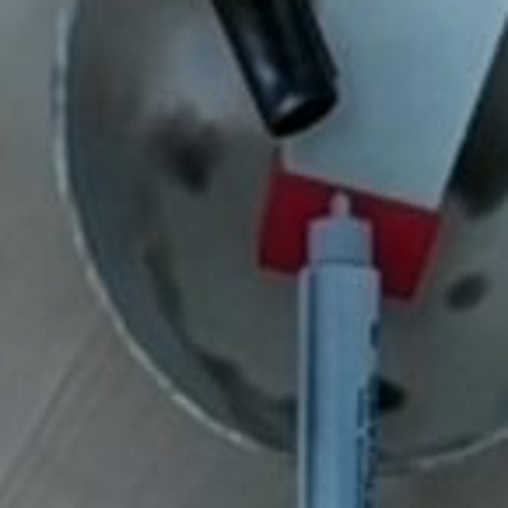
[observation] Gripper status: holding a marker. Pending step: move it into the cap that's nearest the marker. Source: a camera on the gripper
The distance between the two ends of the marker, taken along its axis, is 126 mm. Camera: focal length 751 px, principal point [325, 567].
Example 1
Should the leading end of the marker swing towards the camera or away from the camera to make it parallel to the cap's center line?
Towards
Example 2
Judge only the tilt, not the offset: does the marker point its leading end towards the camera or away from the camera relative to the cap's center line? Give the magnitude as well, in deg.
Away, 3°
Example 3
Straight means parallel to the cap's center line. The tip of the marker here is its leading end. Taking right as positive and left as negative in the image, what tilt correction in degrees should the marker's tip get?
-25°
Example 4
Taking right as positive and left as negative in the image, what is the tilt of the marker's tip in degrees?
25°
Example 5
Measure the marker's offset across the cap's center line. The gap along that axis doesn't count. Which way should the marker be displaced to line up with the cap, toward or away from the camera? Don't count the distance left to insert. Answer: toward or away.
away
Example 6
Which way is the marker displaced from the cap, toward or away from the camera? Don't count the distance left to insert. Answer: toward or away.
toward
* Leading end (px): [340, 194]
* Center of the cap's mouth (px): [304, 117]
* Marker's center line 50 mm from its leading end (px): [336, 467]
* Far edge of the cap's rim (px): [309, 127]
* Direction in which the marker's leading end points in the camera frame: [0.01, -0.98, -0.22]
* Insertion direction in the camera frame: [-0.42, -0.89, -0.20]
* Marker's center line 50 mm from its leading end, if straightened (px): [445, 444]
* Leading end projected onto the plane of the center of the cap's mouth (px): [304, 107]
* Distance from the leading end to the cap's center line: 5.0 mm
